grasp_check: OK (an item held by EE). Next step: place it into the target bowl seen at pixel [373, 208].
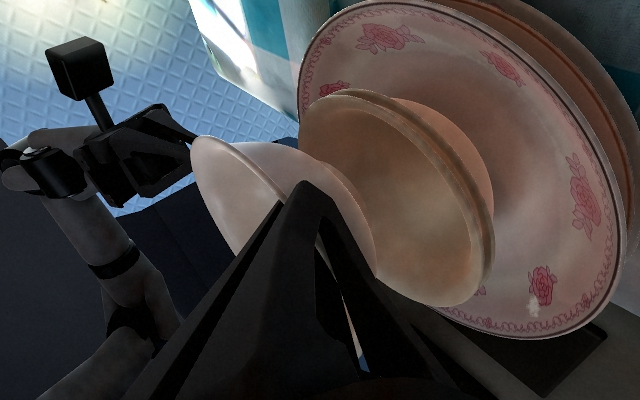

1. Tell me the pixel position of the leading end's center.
x=335, y=203
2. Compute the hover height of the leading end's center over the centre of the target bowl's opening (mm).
10.7 mm
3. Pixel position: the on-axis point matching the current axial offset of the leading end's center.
x=357, y=220
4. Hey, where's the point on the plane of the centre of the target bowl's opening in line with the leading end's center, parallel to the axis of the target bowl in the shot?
x=350, y=192
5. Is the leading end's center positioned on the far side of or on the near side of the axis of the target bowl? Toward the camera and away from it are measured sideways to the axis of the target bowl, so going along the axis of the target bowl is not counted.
Far side
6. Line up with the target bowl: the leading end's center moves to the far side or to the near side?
Near side
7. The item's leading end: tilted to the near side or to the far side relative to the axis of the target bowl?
Far side
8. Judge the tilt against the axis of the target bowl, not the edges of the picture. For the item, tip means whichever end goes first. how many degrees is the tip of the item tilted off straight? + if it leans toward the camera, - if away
-3°
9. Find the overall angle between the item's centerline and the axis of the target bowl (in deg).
3 degrees
